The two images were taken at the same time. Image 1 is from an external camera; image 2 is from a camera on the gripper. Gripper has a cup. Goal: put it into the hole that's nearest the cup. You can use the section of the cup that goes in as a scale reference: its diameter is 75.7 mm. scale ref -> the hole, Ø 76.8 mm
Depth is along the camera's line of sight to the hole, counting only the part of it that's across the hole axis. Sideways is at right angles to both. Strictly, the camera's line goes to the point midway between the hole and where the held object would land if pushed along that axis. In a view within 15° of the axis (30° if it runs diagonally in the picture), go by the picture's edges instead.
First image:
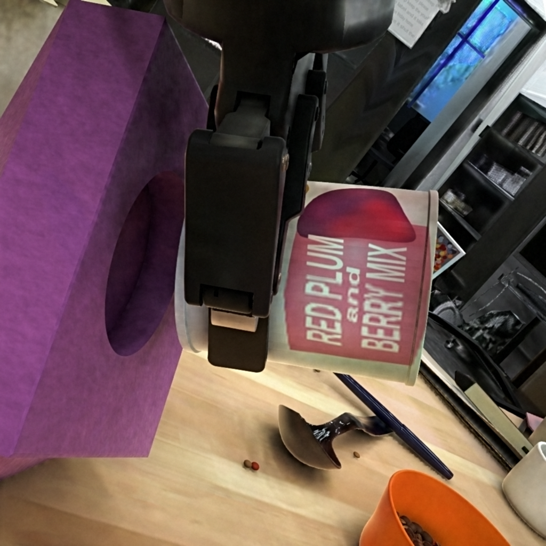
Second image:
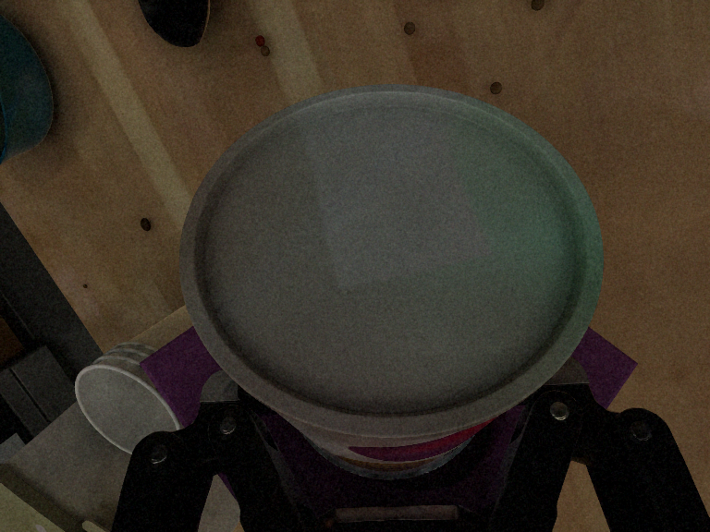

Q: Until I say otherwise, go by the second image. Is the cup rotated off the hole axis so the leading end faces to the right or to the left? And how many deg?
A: 4 degrees right
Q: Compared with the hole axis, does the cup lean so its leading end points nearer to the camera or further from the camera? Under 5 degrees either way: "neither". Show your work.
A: Leading end at (385, 366)
50 mm back along its center line: (385, 311)
If it were straight, that would be at (405, 298)
The difference has a component of 18.5 px nearer to the camera
At about 3.16 px/mm, that's 18.5 / 3.16 = 5.9 mm
Its tail end leans asin(5.9 / 50) = 7° that way, so its leading end points further from the camera
Final answer: further
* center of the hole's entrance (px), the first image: (150, 264)
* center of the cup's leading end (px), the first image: (201, 260)
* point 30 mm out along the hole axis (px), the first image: (220, 282)
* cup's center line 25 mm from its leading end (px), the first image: (260, 267)
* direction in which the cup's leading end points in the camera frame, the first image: [-0.98, -0.12, 0.15]
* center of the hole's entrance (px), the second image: (411, 384)
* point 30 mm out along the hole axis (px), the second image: (424, 354)
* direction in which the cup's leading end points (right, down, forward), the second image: [0.06, 0.50, 0.86]
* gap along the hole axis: 16.9 mm
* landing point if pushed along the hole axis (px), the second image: (381, 382)
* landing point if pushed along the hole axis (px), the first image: (163, 250)
